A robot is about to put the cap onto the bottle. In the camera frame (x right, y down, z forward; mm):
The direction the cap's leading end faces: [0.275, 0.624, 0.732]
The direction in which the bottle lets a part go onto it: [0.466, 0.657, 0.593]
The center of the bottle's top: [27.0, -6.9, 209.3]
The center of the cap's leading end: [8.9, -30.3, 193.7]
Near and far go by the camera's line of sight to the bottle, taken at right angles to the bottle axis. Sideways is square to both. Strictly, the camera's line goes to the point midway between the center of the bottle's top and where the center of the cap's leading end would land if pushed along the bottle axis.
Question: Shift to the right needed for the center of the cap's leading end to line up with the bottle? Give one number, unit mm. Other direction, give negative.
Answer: 2.0
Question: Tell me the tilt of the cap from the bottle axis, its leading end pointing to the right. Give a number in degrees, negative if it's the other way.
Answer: -9
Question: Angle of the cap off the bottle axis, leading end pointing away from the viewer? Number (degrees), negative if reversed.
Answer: 10
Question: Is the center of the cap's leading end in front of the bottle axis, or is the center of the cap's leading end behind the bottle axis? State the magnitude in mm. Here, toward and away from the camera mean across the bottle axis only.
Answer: behind, 4.9 mm
